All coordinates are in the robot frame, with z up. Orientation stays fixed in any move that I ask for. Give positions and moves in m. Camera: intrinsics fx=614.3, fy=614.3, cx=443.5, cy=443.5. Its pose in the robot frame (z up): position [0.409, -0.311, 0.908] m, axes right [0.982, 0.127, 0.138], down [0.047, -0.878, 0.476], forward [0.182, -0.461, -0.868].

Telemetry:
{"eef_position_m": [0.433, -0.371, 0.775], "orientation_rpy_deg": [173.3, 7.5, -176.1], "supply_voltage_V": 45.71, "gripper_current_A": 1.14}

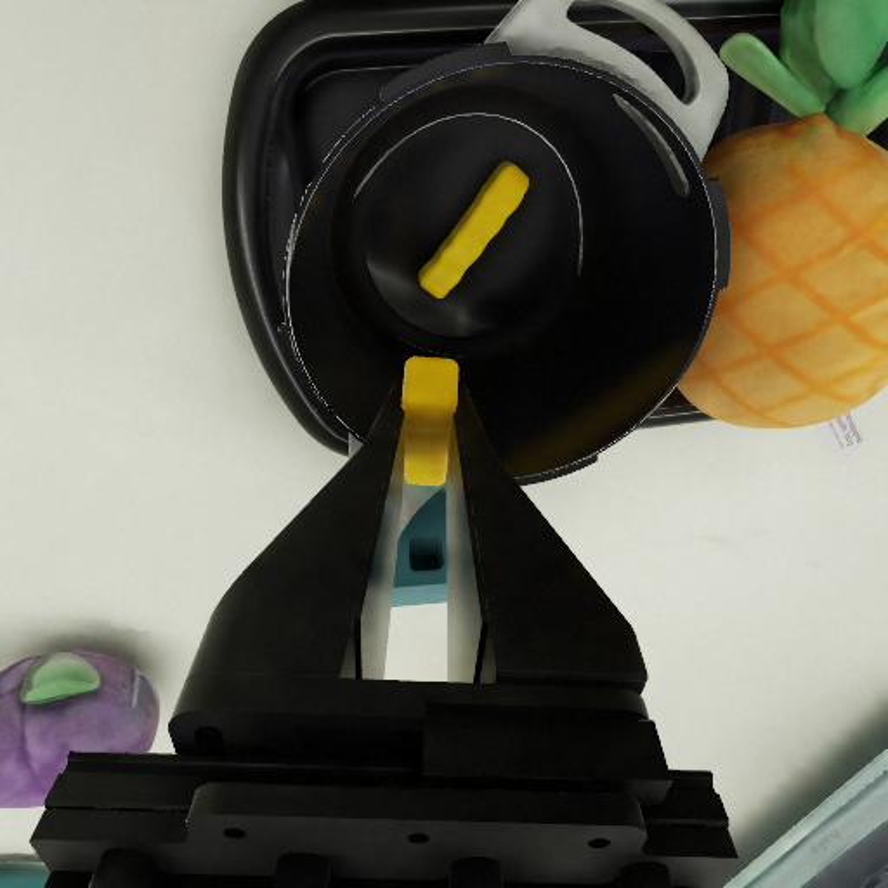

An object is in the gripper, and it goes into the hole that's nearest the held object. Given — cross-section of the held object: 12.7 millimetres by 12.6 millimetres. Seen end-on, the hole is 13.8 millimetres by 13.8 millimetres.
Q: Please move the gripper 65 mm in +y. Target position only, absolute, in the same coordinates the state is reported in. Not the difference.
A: [0.433, -0.306, 0.775]
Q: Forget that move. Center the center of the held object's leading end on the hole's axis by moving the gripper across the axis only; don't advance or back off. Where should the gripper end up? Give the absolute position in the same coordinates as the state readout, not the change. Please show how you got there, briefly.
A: Now at [0.433, -0.371, 0.775]
Move by [0.002, -0.001, 0.002]
x: 0.433 + 0.002 = 0.435
y: -0.371 - 0.001 = -0.372
z: 0.775 + 0.002 = 0.777
=> [0.435, -0.372, 0.777]
